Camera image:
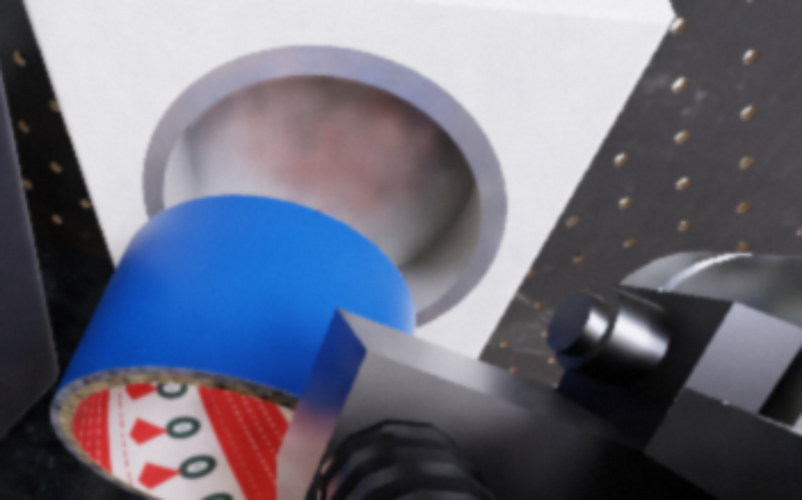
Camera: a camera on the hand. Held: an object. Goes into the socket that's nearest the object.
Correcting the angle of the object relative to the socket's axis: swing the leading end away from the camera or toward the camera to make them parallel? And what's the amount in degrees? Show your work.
If it were straight, the object would be seen about 52° from end-on
It's seen about 51° from end-on
Its rear end leans 52 - 51 = 1° toward the camera, so its leading end points away from the camera
So: Toward, 1 degree

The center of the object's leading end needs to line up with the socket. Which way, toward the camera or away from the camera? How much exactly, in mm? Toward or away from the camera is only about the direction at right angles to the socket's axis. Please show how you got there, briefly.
Leading end at x=264, y=317, socket at x=314, y=234
Gap along the axis ≈ 17.3 mm
Pushed straight in, it lands at x=275, y=273
Its miss has a component of 47.3 px away from the camera
Scale that way ≈ 2.54 px/mm
Offset = 47.3 / 2.54 = 18.6 mm
So: Toward, 18.6 mm

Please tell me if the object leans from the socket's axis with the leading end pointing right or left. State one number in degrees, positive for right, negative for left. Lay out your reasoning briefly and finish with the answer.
Leading end at x=264, y=317
30 mm back along its center line: x=241, y=406
If it were straight, that would be at x=241, y=407
The difference has a component of 0.4 px left
At about 3.9 px/mm, that's 0.4 / 3.9 = 0.1 mm
Its rear end leans asin(0.1 / 30) = 0° that way
So: 0
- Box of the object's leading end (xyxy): [121, 193, 414, 397]
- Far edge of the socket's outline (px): x=290, y=327
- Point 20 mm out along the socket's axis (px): x=303, y=288
